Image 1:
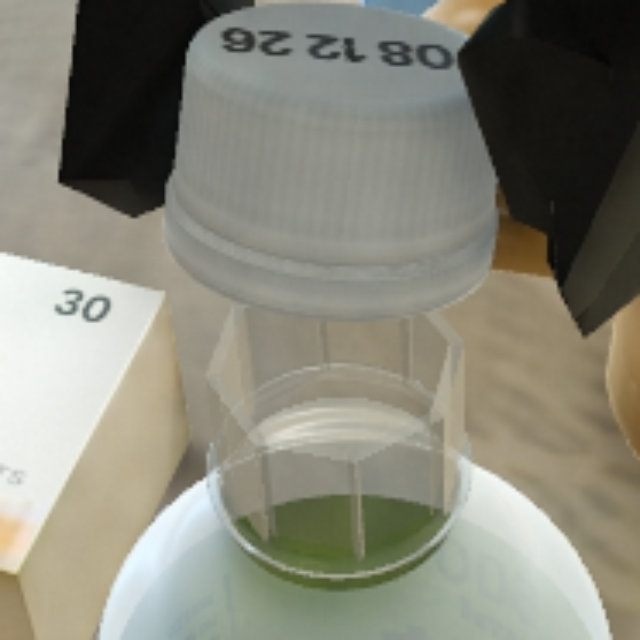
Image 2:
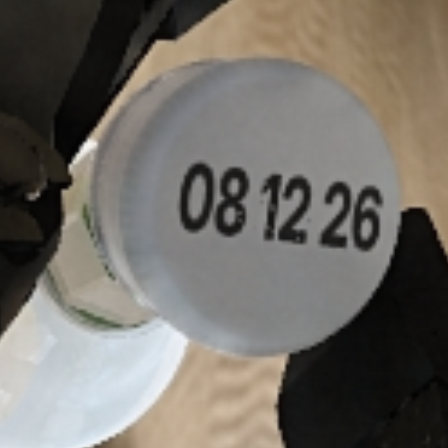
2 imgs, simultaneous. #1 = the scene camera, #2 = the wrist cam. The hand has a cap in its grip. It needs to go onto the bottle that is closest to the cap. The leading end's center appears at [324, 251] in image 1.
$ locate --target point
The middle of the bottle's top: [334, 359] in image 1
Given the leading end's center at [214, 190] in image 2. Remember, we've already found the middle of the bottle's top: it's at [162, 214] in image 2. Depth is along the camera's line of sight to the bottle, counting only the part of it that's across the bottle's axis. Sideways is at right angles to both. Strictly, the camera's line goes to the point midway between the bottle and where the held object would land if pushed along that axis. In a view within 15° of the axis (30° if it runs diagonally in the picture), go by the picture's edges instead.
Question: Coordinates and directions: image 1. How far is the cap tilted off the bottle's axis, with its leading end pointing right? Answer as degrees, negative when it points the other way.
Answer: -9.8
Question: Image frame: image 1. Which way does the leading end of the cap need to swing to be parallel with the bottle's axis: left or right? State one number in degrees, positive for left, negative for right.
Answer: -9.8
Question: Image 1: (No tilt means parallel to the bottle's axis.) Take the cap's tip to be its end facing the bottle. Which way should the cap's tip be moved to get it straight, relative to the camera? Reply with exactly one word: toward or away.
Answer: away
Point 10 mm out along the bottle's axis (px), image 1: [329, 293]
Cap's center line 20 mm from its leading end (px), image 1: [347, 59]
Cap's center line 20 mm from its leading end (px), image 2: [270, 205]
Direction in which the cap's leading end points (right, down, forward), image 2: [-0.28, 0.03, 0.96]
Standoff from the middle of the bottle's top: 15 mm
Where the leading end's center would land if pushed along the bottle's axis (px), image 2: [163, 219]
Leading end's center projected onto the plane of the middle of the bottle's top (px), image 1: [331, 354]
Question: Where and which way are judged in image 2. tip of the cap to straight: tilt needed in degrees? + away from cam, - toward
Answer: -19.8°
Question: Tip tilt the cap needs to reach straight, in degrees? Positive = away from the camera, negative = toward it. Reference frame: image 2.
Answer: -19.8°
